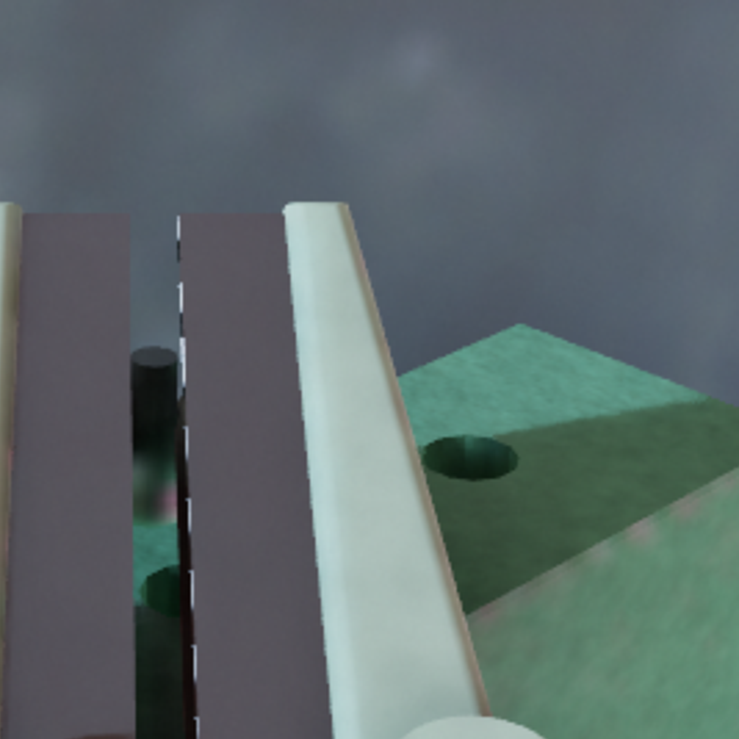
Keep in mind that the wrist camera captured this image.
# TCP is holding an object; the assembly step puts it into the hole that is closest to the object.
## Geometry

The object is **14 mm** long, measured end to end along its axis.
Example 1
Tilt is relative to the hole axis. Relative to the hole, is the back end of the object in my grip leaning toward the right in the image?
Yes
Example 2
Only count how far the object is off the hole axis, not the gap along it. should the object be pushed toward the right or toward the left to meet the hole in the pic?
toward the right
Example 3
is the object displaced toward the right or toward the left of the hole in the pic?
toward the left
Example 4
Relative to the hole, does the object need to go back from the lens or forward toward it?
Forward toward the lens, 5.2 mm.
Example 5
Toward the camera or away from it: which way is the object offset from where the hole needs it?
Away
